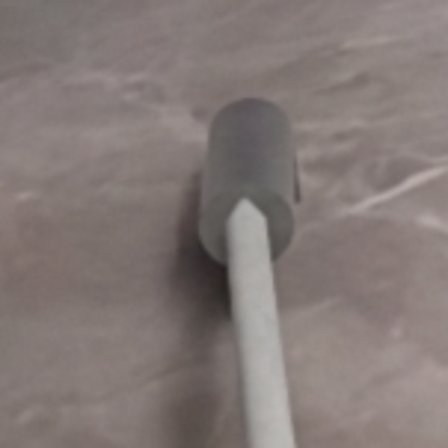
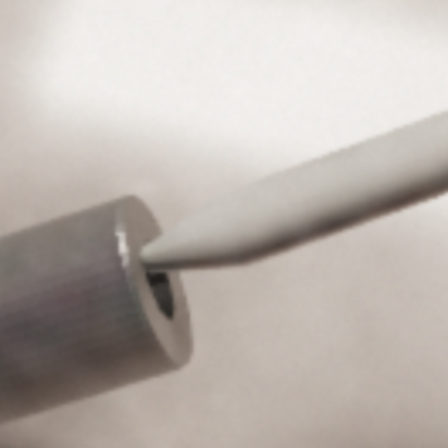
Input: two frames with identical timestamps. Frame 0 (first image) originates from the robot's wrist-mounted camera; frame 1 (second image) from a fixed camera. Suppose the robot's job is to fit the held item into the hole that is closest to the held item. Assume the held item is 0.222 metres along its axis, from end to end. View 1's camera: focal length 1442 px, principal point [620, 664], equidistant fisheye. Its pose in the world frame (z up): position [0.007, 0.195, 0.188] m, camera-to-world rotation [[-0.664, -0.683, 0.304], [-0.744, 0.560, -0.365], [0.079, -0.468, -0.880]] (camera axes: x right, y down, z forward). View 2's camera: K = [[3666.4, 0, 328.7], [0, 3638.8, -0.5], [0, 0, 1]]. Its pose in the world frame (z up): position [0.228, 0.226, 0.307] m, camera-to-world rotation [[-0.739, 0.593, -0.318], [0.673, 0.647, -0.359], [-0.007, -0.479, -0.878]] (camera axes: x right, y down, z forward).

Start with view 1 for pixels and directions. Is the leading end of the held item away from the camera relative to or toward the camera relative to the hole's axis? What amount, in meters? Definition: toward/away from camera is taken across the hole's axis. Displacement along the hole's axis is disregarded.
toward, 0.0041 m
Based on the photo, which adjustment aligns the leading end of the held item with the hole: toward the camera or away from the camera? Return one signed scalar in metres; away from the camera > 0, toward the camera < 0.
0.0041
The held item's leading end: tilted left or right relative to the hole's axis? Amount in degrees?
left, 3°
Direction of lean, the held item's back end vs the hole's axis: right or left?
right
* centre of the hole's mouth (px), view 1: [246, 227]
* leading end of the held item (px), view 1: [243, 204]
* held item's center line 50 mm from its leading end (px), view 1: [261, 382]
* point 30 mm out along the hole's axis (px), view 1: [243, 324]
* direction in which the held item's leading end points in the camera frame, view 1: [-0.25, -0.70, 0.67]
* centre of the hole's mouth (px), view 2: [158, 280]
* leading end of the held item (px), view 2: [142, 262]
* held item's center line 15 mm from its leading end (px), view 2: [312, 201]
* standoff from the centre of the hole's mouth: 0.0001 m
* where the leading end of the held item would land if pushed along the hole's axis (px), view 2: [140, 263]
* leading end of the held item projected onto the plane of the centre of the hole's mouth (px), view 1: [243, 203]
